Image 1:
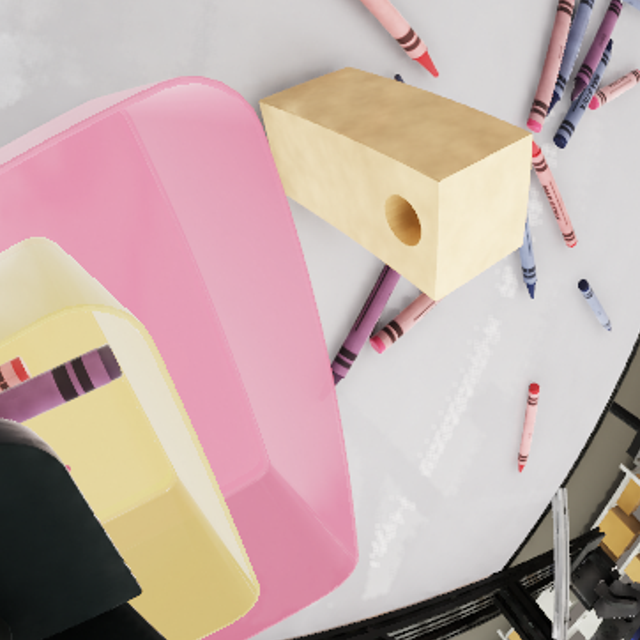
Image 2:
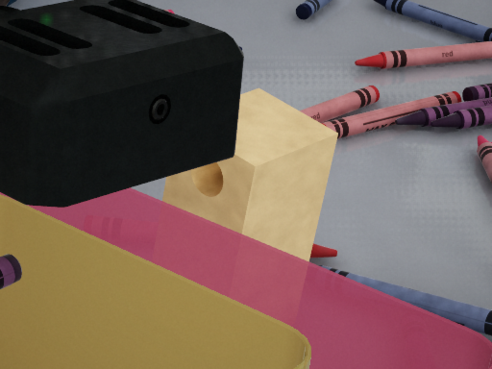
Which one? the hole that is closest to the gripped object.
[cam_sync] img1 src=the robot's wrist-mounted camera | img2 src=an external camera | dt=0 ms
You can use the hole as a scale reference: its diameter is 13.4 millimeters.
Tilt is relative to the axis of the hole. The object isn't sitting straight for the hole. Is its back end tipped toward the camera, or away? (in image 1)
Away
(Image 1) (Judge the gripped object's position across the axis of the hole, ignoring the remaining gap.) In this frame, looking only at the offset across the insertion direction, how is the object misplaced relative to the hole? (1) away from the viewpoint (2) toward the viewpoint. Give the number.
1
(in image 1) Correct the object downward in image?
Yes
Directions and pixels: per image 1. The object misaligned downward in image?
No
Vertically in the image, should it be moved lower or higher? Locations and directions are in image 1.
Lower
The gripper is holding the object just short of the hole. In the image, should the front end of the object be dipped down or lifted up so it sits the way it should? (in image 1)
up
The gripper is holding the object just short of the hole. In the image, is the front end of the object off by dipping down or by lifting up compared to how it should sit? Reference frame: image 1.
down
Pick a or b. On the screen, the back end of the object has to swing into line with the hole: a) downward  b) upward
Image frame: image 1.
a
